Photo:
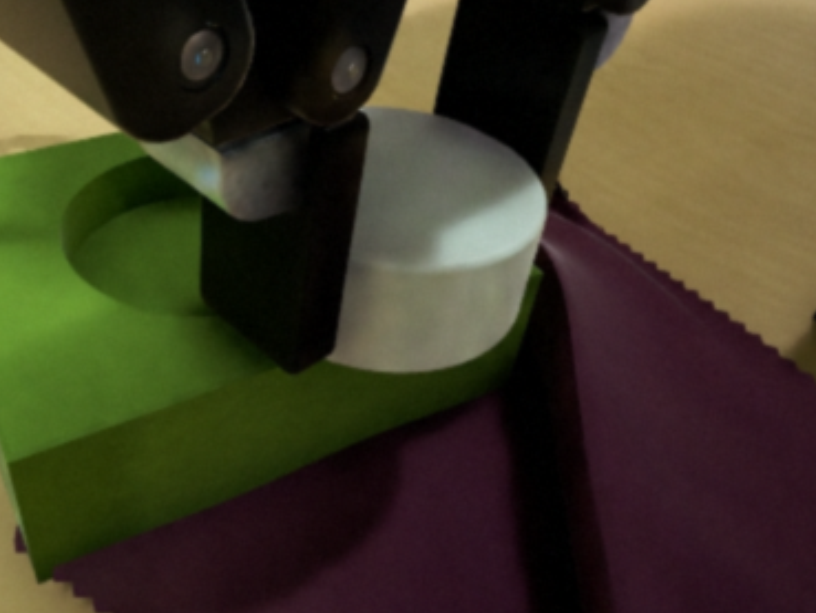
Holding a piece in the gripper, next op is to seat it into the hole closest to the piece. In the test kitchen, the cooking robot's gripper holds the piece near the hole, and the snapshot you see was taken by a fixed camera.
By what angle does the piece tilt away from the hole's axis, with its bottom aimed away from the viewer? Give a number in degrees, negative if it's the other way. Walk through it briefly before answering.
If it were straight, the piece would be seen about 51° from end-on
It's seen about 52° from end-on
Its top leans 52 - 51 = 1° away from the viewer, so its bottom points toward the viewer
Answer: -1
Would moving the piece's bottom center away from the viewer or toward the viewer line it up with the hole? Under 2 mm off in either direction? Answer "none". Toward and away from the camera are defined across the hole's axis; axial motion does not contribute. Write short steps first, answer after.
Bottom at (378, 273), hole at (204, 222)
Gap along the axis ≈ 1.2 mm
Pushed straight in, it lands at (377, 279)
Its miss has a component of 45.4 px toward the viewer
Scale that way ≈ 3.69 px/mm
Offset = 45.4 / 3.69 = 12.3 mm
Answer: away
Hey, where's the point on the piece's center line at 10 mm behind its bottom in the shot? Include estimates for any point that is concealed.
(386, 222)
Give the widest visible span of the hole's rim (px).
284
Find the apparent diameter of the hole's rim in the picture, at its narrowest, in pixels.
167
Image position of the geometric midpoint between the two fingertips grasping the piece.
(379, 269)
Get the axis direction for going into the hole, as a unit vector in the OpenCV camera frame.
[-0.05, 0.77, 0.63]
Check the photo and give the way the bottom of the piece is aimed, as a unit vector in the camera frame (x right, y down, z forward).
[-0.06, 0.78, 0.62]
